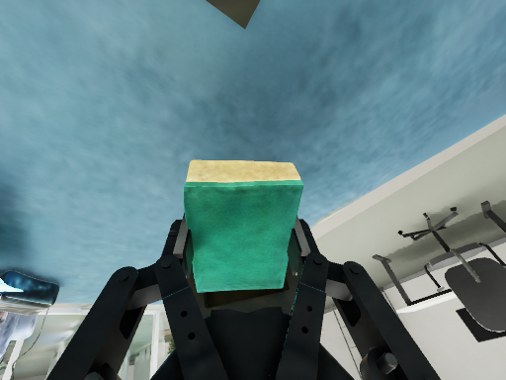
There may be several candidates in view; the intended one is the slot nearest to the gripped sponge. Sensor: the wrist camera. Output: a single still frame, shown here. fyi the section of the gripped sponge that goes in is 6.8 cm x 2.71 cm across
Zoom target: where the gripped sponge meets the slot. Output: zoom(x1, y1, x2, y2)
zoom(160, 120, 360, 320)
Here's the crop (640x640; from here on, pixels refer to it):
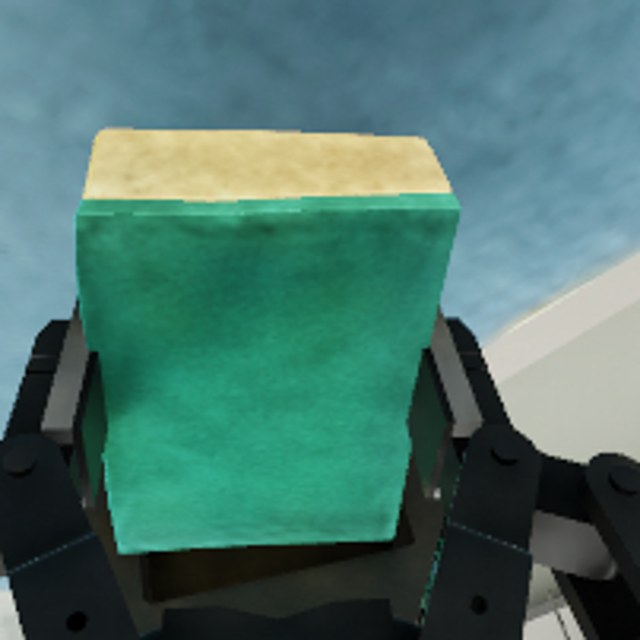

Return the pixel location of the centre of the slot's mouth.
[273, 516]

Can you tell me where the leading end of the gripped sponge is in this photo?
[255, 502]

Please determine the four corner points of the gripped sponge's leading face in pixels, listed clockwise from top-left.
[127, 464], [374, 455], [393, 543], [115, 557]

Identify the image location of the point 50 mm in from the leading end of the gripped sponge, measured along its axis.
[259, 365]

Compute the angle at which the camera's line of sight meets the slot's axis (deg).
18°

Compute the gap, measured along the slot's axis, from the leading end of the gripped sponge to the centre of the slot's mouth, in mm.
3 mm

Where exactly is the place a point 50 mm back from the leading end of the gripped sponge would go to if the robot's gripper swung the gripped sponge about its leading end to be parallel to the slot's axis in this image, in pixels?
[256, 416]

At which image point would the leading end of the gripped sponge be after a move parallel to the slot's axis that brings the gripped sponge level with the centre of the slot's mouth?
[255, 506]

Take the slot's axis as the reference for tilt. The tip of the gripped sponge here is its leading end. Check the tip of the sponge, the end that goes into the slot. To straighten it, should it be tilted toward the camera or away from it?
Away from it

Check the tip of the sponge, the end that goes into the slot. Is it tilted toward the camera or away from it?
Toward the camera

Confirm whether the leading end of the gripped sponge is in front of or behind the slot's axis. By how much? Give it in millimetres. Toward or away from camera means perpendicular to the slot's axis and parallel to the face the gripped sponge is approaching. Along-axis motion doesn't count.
Behind, 2 mm

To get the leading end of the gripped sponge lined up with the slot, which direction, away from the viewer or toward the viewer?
Toward

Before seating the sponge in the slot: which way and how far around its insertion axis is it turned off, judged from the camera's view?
clockwise 9°

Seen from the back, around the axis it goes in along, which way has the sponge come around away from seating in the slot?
Clockwise

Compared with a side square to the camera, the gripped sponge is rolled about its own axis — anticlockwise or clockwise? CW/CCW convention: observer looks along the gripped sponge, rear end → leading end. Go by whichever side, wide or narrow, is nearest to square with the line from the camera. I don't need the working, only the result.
Anticlockwise

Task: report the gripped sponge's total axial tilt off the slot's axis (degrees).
15°
